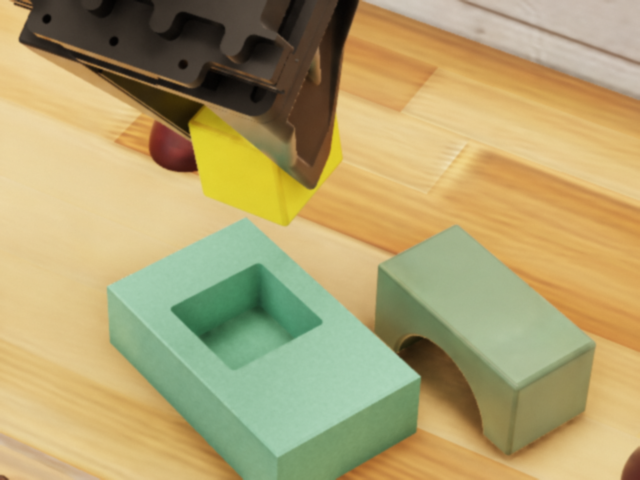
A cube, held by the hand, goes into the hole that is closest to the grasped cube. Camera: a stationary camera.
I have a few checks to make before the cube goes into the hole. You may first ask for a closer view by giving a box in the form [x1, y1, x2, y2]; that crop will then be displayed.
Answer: [90, 80, 440, 430]
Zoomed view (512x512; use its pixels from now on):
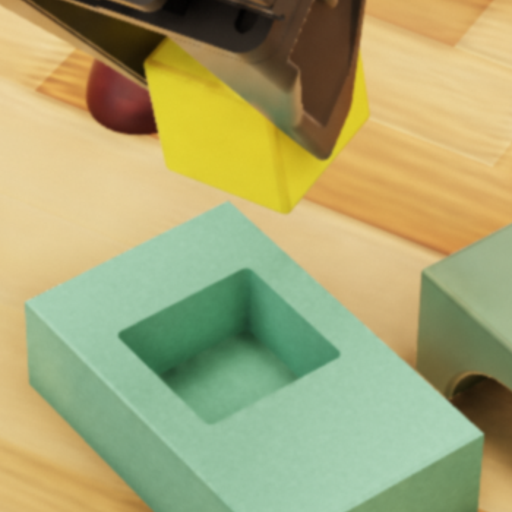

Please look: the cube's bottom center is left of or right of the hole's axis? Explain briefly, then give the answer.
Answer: Bottom at (268, 144), hole at (228, 344)
Gap along the axis ≈ 34.1 mm
Pushed straight in, it lands at (266, 273)
Its miss has a component of 37.2 px right
Scale that way ≈ 5.12 px/mm
Offset = 37.2 / 5.12 = 7.3 mm
Answer: Right

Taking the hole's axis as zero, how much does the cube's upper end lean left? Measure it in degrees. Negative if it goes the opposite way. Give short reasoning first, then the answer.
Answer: Bottom at (268, 144)
10 mm back along its center line: (262, 107)
If it were straight, that would be at (269, 104)
The difference has a component of 7.3 px left
At about 5.31 px/mm, that's 7.3 / 5.31 = 1.4 mm
Its upper end leans asin(1.4 / 10) = 8° that way, so its bottom points right
Answer: 8

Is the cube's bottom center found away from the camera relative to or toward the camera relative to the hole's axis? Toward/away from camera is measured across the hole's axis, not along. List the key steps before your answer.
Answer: Bottom at (268, 144), hole at (228, 344)
Gap along the axis ≈ 34.1 mm
Pushed straight in, it lands at (266, 273)
Its miss has a component of 70.9 px away from the camera
Scale that way ≈ 3.58 px/mm
Offset = 70.9 / 3.58 = 19.8 mm
Answer: Away

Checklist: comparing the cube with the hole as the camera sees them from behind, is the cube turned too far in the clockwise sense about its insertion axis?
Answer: No

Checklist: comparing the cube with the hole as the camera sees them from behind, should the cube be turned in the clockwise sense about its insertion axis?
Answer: Yes

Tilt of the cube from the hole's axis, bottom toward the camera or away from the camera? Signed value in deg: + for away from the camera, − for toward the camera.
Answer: 3

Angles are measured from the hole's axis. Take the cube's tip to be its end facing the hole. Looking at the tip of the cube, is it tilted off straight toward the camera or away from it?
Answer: Away

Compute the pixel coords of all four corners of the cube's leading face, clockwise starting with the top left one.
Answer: (249, 72), (373, 117), (288, 219), (163, 171)

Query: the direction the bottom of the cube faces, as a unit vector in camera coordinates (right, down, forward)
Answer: [0.11, 0.68, 0.72]

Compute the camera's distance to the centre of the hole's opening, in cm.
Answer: 63.8 cm
